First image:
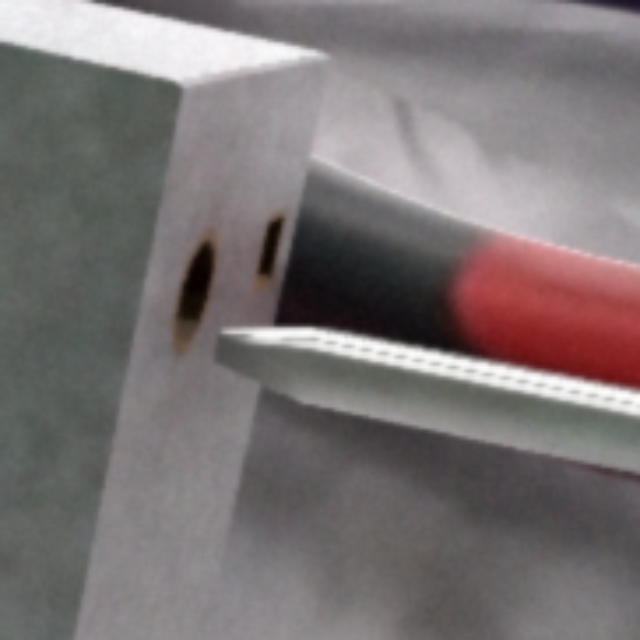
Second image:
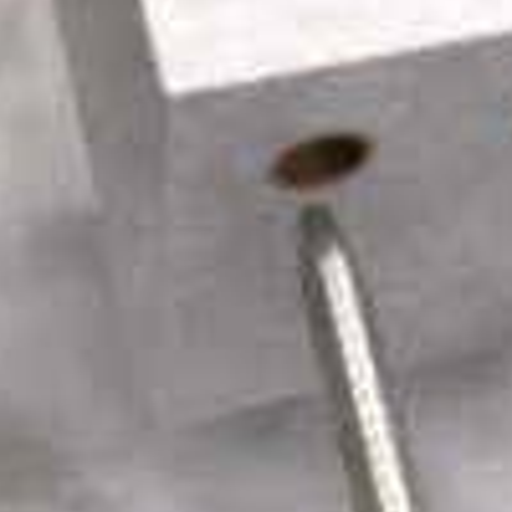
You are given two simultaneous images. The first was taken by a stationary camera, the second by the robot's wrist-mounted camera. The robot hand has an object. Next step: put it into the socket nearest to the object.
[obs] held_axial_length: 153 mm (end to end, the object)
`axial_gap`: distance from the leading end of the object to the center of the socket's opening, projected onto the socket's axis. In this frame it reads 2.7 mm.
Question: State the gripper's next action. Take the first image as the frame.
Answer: Swing the object's back end 4° down in the image and 3° farther from the camera, pivoting on its leading end. Shift the object 3.0 mm up in the image. Then slide it straight in.
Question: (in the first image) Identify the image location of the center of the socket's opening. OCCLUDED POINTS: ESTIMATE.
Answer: (195, 292)
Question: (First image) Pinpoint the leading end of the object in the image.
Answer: (220, 346)
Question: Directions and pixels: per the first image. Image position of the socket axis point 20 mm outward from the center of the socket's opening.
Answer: (494, 371)
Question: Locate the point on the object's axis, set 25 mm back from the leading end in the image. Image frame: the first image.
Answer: (609, 425)
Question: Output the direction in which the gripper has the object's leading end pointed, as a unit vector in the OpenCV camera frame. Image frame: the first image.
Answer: [-0.92, -0.19, 0.35]
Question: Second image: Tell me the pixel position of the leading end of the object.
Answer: (313, 211)
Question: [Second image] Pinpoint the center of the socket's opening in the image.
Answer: (321, 161)
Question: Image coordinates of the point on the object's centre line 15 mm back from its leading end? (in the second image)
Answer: (357, 381)
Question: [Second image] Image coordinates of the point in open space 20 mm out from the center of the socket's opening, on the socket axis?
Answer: (390, 396)
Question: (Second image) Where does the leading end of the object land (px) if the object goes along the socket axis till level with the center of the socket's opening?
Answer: (305, 181)
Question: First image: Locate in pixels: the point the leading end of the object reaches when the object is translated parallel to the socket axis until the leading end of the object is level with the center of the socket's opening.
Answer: (182, 335)
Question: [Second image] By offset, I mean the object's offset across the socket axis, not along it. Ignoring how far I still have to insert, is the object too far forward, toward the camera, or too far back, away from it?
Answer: It's too far back.
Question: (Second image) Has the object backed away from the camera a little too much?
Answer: Yes
